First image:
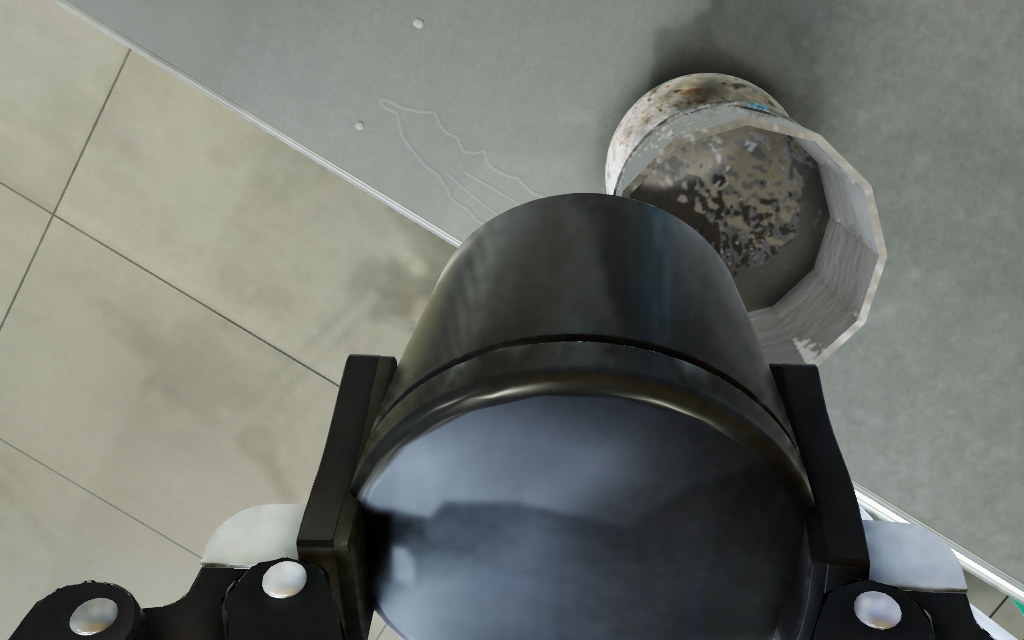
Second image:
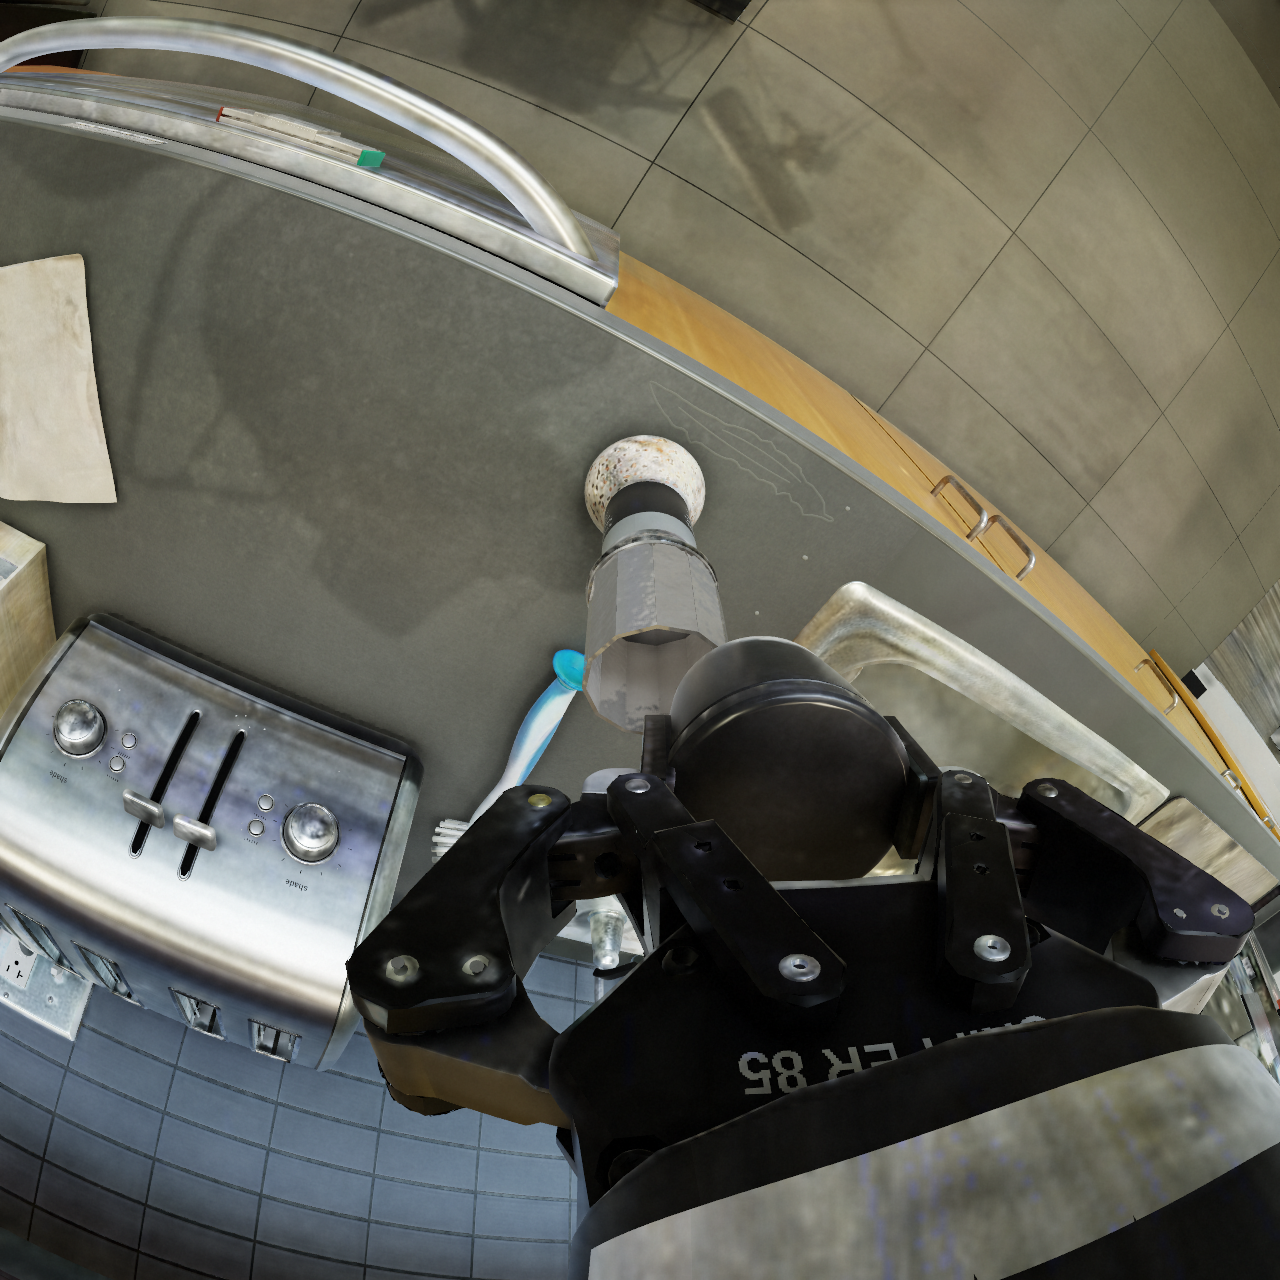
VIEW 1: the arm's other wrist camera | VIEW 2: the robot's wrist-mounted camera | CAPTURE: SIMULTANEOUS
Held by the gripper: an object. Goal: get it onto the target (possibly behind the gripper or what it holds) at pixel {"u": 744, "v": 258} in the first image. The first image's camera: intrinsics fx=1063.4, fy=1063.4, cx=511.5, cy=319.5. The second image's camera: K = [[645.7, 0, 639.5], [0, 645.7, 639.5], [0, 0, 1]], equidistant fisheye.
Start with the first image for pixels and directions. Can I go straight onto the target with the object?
No. Tilt the object's tail end 2° left and 21° up in the image, pivoting on its leading end. Move the object 2.76 cm right and 0.75 cm up in the image. Then guide it straight on.
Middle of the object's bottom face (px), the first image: [584, 325]
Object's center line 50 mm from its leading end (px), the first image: [583, 556]
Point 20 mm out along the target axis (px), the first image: [756, 282]
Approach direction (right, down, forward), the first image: [0.11, -0.25, 0.96]
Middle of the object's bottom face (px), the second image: [756, 716]
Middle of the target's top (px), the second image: [658, 685]
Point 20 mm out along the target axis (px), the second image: [661, 731]
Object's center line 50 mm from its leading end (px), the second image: [785, 811]
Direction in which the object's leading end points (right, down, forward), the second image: [0.03, -0.32, 0.95]
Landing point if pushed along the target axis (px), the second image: [745, 666]
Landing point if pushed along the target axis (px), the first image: [590, 295]
